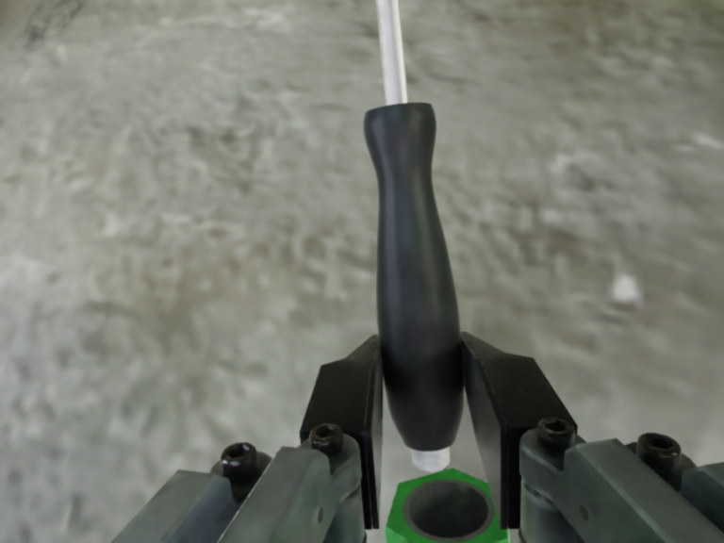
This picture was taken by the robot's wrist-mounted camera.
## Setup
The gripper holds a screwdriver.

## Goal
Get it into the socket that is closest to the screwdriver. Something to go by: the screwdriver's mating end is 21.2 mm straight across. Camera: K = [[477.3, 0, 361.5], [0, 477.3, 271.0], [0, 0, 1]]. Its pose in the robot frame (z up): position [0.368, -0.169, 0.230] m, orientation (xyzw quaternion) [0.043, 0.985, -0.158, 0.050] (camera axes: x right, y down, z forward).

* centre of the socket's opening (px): (447,508)
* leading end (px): (431,462)
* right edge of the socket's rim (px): (488,506)
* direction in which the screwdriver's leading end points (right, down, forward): [0.11, 0.98, 0.15]
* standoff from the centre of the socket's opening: 14.7 mm
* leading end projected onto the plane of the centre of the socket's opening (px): (435,507)
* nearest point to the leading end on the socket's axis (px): (443,462)
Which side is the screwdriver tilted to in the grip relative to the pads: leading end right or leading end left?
right
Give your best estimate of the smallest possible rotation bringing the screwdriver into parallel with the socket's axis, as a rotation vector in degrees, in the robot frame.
[-3, 0, 0]
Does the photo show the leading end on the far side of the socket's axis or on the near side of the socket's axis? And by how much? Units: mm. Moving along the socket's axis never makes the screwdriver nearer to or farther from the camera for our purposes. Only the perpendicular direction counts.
far side, 0.3 mm
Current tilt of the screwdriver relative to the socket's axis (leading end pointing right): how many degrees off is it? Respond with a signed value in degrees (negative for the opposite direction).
0.0
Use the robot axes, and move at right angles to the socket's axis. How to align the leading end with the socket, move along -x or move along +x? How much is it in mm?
-x, 3.3 mm
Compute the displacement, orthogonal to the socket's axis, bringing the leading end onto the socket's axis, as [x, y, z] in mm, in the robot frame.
[-3.3, 0.2, 0.4]
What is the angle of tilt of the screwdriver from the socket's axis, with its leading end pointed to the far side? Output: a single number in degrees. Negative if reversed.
-3.4
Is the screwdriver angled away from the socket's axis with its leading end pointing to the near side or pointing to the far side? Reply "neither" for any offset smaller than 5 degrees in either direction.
neither
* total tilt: 3.4 degrees
